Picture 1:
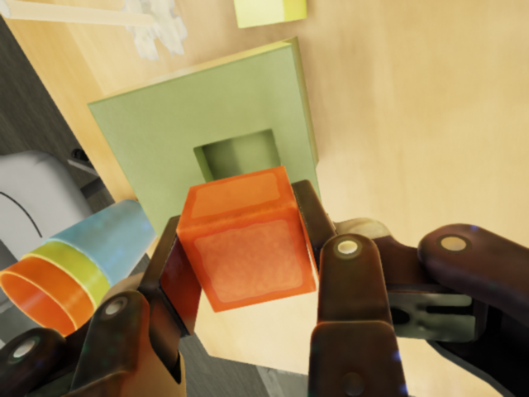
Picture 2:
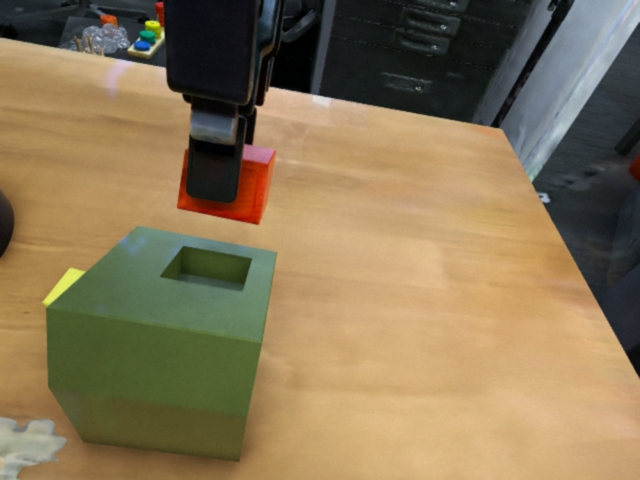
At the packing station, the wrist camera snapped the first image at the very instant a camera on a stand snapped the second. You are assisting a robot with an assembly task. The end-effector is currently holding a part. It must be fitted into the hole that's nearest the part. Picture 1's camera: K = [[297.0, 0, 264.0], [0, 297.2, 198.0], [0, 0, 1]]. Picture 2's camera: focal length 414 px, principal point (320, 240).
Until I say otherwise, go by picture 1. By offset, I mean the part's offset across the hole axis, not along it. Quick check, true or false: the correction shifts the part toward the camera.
True
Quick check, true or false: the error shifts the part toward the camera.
False
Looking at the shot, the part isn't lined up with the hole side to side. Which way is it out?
Right
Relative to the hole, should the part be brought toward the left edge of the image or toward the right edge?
It should be brought toward the left edge.
